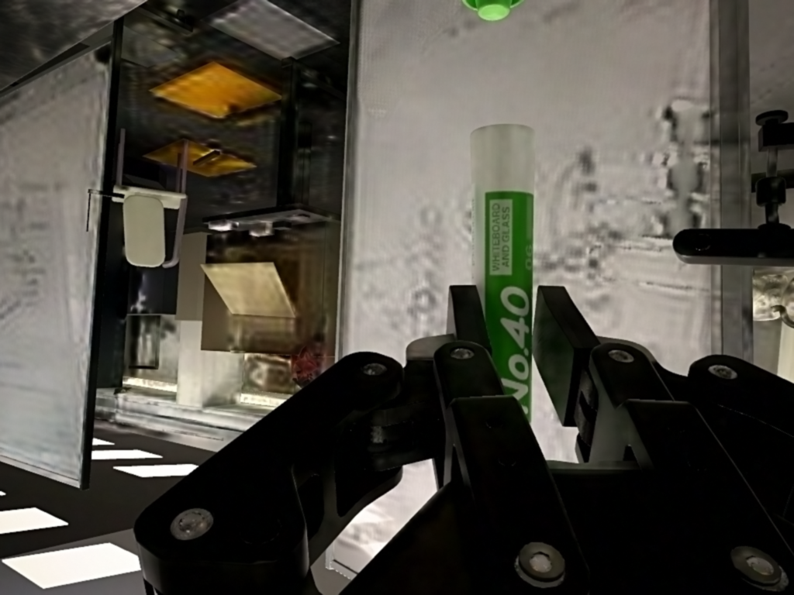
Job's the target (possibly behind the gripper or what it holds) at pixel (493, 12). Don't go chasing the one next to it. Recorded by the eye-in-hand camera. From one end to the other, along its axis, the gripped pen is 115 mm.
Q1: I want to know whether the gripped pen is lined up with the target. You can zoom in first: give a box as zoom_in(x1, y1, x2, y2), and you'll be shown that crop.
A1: zoom_in(300, 0, 600, 300)
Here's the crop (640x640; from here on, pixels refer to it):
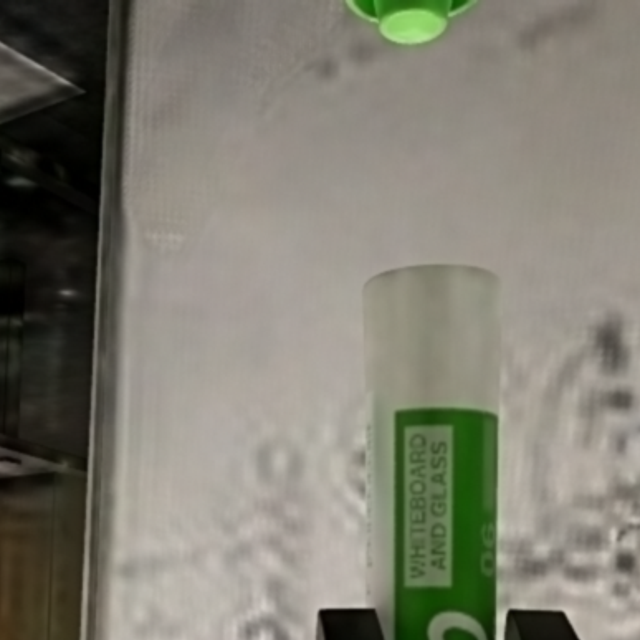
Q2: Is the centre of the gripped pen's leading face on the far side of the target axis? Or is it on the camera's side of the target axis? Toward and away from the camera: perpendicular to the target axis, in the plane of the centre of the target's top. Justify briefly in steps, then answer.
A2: Leading end at (432, 282), target at (412, 27)
Gap along the axis ≈ 32.6 mm
Pushed straight on, it lands at (436, 46)
Its miss has a component of 20.6 px away from the camera
Scale that way ≈ 4.03 px/mm
Offset = 20.6 / 4.03 = 5.1 mm
Answer: Far side
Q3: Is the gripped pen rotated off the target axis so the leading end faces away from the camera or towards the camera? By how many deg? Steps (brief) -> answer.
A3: Leading end at (432, 282)
30 mm back along its center line: (430, 508)
If it were straight, that would be at (427, 505)
The difference has a component of 2.8 px away from the camera
At about 1.35 px/mm, that's 2.8 / 1.35 = 2.1 mm
Its back end leans asin(2.1 / 30) = 4° that way, so its leading end points towards the camera
Answer: 4° towards
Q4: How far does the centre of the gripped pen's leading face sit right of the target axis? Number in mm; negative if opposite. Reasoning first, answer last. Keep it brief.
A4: Leading end at (432, 282), target at (412, 27)
Gap along the axis ≈ 32.6 mm
Pushed straight on, it lands at (436, 46)
Its miss has a component of 24.7 px right
Scale that way ≈ 7.63 px/mm
Offset = 24.7 / 7.63 = 3.2 mm
Answer: 3.2
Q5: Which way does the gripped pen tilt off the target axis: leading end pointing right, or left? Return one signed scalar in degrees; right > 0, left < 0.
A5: -1
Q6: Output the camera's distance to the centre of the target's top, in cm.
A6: 18.9 cm
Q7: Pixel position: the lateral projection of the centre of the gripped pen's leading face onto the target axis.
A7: (407, 269)
